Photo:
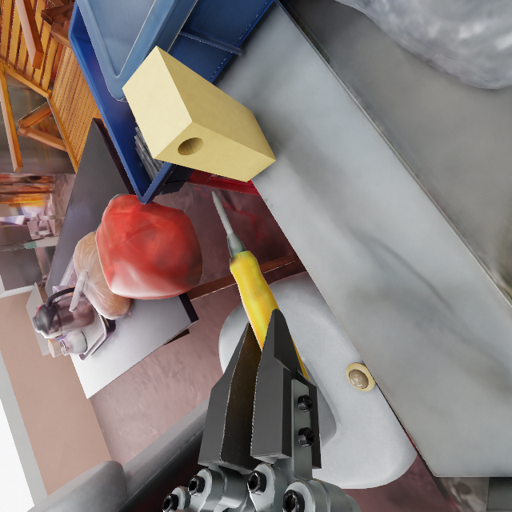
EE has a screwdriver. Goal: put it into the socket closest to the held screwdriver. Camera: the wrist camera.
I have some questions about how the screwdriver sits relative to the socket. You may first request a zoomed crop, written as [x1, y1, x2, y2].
[120, 80, 300, 260]
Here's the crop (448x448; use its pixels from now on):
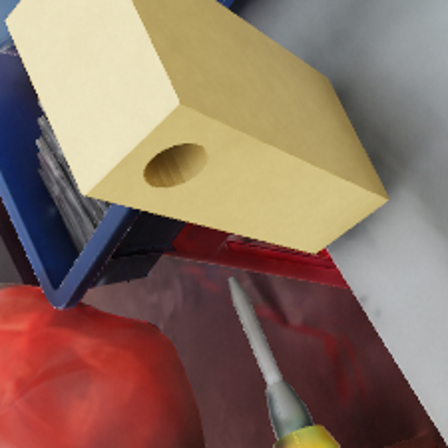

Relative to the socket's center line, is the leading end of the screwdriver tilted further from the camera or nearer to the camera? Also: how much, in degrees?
further, 5.4°

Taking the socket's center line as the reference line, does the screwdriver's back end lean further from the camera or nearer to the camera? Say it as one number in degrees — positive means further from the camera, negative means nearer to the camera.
-5.4

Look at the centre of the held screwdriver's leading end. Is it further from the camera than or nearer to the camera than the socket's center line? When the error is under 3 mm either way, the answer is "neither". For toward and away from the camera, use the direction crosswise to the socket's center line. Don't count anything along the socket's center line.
further

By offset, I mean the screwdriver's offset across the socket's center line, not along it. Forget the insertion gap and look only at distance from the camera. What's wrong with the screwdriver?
Too far from the camera.

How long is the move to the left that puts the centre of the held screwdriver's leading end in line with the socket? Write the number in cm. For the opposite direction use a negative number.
0.06
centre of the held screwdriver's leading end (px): (232,278)
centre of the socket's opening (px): (176,166)
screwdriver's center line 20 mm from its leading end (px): (265,360)
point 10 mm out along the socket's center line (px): (194,206)
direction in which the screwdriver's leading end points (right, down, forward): [-0.38, -0.89, 0.23]
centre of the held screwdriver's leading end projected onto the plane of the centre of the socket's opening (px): (183,174)
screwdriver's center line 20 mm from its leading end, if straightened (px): (270,361)
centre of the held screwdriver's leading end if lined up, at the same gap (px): (226,273)
